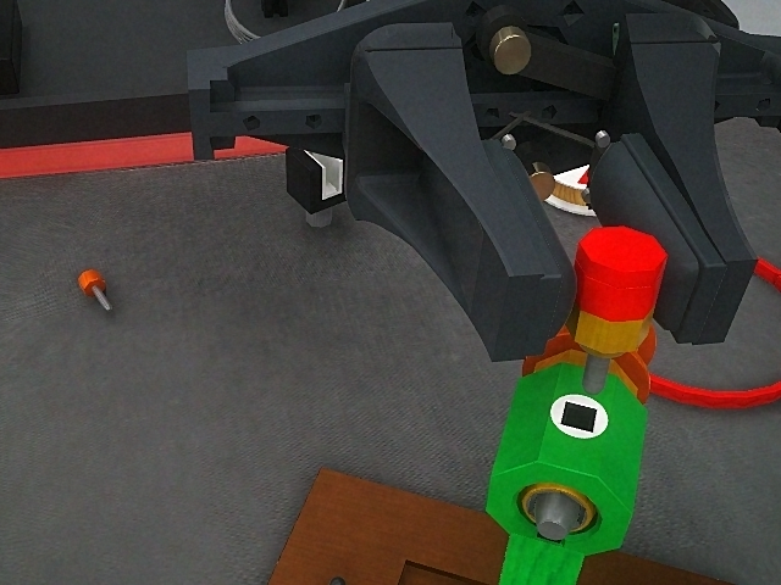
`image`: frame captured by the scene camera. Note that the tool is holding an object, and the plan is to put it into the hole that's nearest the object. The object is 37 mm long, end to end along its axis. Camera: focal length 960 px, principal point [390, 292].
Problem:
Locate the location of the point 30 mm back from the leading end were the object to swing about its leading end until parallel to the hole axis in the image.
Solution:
[620, 288]
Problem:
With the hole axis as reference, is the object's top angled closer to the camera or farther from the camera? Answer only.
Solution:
farther
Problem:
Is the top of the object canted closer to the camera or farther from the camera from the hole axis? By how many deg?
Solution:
farther, 7°
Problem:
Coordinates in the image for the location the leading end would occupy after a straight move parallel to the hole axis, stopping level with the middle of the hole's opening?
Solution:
[581, 425]
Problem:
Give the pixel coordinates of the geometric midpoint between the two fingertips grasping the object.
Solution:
[623, 312]
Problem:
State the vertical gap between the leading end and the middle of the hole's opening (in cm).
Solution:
1.19 cm
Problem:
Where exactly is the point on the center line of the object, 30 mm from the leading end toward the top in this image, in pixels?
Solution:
[616, 277]
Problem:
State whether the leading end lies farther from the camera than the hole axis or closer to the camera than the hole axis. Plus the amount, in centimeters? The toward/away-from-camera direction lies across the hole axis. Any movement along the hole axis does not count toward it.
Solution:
closer, 0.27 cm
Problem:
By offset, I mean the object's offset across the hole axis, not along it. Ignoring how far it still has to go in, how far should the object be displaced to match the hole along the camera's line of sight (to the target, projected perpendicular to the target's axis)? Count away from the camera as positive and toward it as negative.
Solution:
+2.7 mm
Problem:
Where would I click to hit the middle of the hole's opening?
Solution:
[579, 416]
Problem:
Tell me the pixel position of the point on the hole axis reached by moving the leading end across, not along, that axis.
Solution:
[588, 380]
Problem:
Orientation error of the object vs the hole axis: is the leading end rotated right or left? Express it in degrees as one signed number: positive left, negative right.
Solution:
-3
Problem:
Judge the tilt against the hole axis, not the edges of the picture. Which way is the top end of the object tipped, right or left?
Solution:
It's tipped left.
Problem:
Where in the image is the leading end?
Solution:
[591, 390]
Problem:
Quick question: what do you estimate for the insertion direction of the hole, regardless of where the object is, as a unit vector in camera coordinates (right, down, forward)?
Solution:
[-0.05, 0.74, 0.67]
